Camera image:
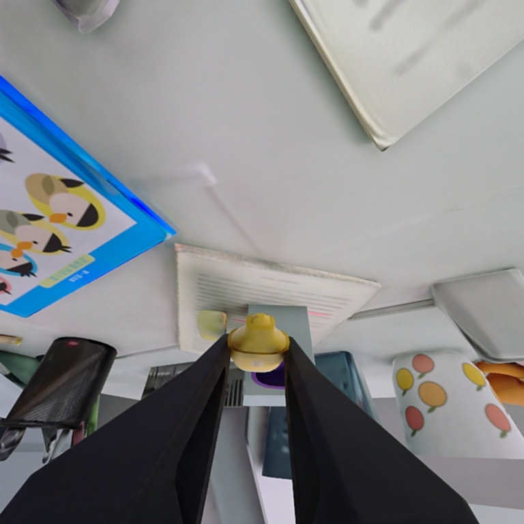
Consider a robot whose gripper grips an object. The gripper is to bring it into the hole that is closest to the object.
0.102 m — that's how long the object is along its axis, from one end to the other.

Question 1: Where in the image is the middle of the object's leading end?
(256, 362)
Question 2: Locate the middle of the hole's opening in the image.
(278, 372)
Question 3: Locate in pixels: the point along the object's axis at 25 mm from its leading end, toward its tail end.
(256, 356)
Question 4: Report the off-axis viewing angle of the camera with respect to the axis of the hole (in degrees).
15
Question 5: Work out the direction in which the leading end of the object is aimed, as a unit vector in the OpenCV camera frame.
[-0.03, 0.52, 0.86]
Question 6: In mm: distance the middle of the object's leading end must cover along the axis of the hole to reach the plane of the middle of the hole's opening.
9 mm
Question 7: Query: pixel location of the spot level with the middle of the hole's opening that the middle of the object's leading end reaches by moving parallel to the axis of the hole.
(255, 366)
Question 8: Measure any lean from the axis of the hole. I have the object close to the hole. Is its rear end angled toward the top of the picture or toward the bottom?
Bottom
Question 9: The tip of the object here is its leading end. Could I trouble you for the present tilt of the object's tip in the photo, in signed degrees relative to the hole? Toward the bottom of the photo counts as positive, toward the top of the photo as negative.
-8°
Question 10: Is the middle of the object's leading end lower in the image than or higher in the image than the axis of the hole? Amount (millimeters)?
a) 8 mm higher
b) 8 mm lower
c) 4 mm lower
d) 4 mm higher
d
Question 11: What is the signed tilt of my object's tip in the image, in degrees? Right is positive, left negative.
3°
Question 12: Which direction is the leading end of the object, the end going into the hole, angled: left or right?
right
